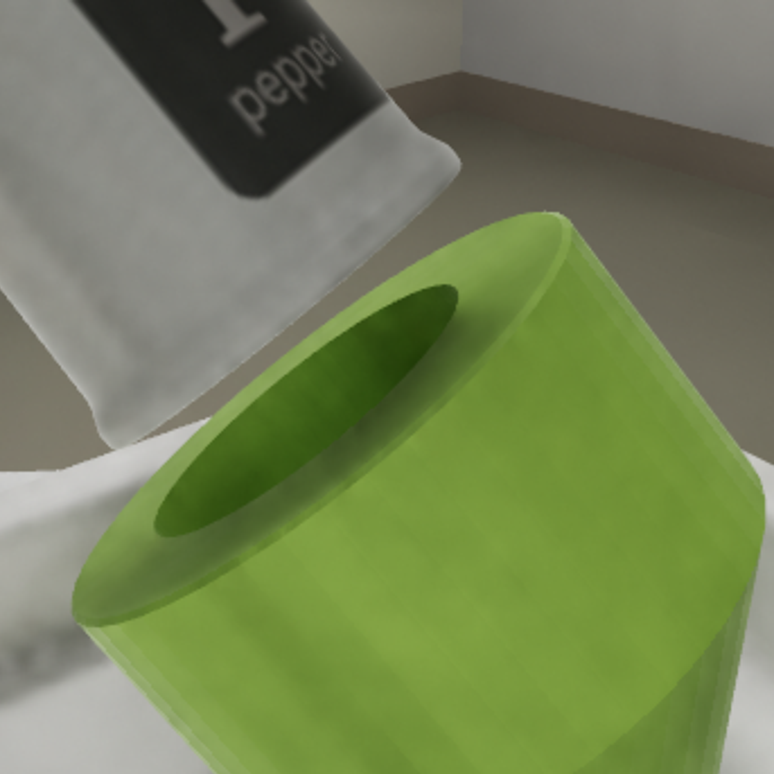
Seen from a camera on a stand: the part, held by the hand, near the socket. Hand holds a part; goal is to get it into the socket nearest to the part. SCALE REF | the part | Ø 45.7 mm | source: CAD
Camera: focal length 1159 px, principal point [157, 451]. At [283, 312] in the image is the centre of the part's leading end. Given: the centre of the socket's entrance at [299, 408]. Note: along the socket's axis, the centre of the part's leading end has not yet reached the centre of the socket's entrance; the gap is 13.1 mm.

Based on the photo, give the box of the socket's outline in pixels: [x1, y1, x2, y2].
[153, 285, 458, 536]
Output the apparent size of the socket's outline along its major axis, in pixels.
385
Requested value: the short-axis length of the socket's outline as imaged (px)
83
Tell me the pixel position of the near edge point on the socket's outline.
[326, 448]
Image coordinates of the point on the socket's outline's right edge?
[451, 285]
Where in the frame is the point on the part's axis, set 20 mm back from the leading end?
[160, 161]
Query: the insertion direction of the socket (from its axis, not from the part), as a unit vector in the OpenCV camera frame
[0.64, 0.75, 0.16]
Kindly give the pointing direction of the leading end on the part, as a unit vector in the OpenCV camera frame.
[0.64, 0.76, 0.08]
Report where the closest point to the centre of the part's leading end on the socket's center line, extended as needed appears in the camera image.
[231, 326]
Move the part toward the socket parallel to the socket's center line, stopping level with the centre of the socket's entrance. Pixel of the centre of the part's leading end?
[360, 407]
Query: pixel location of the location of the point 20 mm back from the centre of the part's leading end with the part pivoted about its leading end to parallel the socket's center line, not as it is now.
[159, 160]
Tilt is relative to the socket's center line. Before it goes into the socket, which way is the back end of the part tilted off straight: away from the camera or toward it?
The back end is tilted 5° away from the camera.
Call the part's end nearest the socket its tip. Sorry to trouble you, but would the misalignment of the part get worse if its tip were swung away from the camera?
No
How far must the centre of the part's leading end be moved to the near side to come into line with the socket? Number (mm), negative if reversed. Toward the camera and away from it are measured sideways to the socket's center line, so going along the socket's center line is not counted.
-19
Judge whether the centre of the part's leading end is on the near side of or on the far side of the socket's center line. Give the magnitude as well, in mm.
19 mm to the near side
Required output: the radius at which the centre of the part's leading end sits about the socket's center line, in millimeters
20
